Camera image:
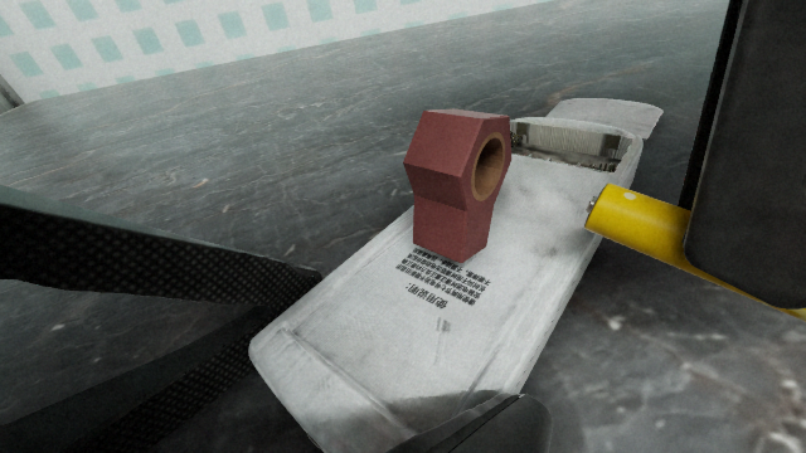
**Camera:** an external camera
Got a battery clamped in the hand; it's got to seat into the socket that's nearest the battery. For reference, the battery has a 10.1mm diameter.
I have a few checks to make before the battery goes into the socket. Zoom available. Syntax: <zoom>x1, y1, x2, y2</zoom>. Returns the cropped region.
<zoom>360, 0, 690, 330</zoom>
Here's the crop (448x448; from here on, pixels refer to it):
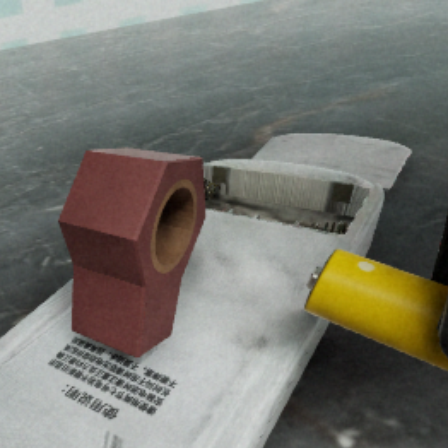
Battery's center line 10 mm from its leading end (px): (385, 304)
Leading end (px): (311, 276)
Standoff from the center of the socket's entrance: 21.4 mm

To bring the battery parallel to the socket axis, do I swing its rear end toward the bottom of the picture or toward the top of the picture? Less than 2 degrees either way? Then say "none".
Up

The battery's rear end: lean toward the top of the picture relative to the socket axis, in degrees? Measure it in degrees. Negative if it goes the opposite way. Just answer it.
-8
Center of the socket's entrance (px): (175, 227)
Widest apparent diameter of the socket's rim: 81 px
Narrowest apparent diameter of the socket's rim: 33 px
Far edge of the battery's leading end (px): (314, 276)
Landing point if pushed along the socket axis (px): (180, 244)
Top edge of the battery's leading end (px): (328, 244)

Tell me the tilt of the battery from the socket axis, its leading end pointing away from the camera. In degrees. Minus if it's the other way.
-4

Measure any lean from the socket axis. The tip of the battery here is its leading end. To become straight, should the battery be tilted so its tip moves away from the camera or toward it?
It should be tilted so its tip moves away from the camera.

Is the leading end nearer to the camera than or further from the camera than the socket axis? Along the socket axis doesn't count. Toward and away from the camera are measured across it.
Further

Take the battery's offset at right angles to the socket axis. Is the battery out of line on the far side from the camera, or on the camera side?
On the far side from the camera, 4.0 mm.
